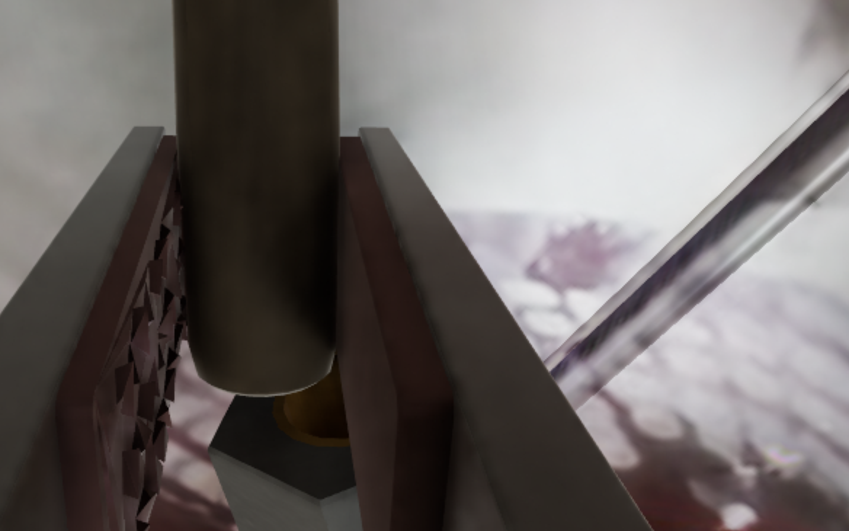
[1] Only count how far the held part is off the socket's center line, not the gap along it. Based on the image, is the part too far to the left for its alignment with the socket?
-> Yes

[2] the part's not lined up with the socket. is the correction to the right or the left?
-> to the right

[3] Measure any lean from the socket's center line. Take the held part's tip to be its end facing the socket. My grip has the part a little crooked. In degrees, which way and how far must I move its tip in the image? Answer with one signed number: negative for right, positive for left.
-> -16°

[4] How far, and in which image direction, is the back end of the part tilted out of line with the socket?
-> 16° to the right

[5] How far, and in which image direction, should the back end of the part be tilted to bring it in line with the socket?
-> 16° to the left

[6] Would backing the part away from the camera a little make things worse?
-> No

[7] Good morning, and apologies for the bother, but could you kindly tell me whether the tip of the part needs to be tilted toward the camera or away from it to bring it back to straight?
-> Away
